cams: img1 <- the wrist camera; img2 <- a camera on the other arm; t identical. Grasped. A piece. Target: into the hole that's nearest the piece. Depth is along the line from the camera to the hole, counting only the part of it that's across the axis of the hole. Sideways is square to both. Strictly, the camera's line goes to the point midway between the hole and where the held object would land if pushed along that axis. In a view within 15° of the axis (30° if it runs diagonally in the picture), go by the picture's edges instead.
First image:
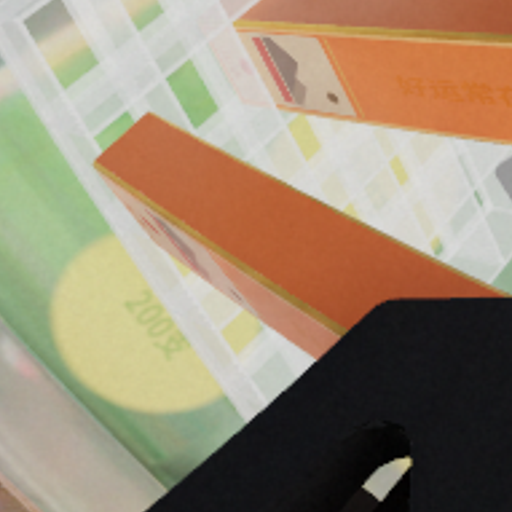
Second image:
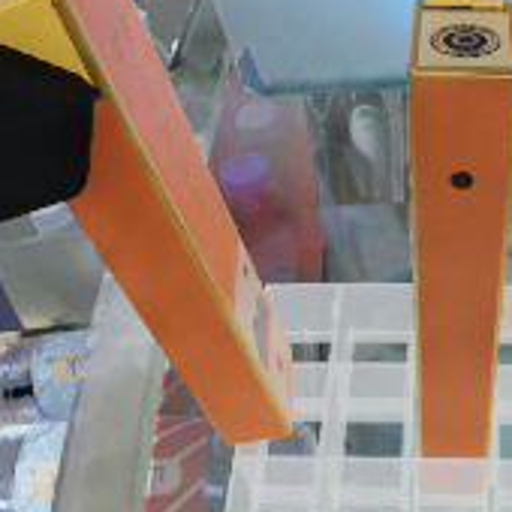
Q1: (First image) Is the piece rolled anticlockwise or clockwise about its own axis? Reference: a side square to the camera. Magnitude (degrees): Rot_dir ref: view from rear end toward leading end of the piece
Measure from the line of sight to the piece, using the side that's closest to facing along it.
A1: clockwise, 16.0°

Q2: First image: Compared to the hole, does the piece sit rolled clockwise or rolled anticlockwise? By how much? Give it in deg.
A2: anticlockwise, 6.6°

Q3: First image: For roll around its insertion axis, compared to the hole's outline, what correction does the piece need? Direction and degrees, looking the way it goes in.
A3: Clockwise 6.6°

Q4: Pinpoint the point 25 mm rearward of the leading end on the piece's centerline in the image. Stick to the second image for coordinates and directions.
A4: [208, 303]

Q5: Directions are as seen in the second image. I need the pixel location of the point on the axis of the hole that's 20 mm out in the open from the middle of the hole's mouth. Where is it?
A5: [264, 329]

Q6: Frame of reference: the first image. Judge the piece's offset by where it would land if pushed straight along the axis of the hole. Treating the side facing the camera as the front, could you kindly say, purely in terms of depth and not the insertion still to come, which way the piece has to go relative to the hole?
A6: Toward the back

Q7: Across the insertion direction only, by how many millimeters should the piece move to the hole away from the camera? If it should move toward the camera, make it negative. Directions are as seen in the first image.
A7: +2.3 mm

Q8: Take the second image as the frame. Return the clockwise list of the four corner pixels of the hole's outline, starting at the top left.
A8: [254, 366], [328, 365], [318, 455], [238, 455]

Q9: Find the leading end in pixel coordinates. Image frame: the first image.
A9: [152, 178]

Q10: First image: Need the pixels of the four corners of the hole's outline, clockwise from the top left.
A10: [94, 137], [161, 82], [219, 180], [157, 237]

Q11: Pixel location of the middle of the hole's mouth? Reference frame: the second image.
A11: [284, 409]

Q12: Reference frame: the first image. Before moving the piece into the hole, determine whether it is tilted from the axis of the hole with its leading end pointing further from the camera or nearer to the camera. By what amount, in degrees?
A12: further, 0.8°

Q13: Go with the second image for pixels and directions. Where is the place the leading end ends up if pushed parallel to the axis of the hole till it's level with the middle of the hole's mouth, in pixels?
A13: [264, 408]

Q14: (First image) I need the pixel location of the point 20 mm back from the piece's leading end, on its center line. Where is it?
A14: [227, 226]

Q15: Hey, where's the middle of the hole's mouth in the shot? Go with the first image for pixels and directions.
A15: [159, 160]

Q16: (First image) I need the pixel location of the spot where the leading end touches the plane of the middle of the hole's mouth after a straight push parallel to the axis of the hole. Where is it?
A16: [140, 174]

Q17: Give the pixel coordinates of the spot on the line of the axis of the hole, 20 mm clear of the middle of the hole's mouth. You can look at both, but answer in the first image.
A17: [242, 184]

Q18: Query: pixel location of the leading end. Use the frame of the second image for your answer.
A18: [260, 397]

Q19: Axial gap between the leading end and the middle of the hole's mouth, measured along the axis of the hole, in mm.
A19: 3.0 mm

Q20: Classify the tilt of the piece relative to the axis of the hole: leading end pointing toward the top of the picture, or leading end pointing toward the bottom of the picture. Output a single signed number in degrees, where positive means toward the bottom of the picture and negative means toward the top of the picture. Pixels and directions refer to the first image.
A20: -8.4

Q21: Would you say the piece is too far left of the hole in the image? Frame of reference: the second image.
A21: Yes

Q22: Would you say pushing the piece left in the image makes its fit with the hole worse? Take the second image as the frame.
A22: Yes
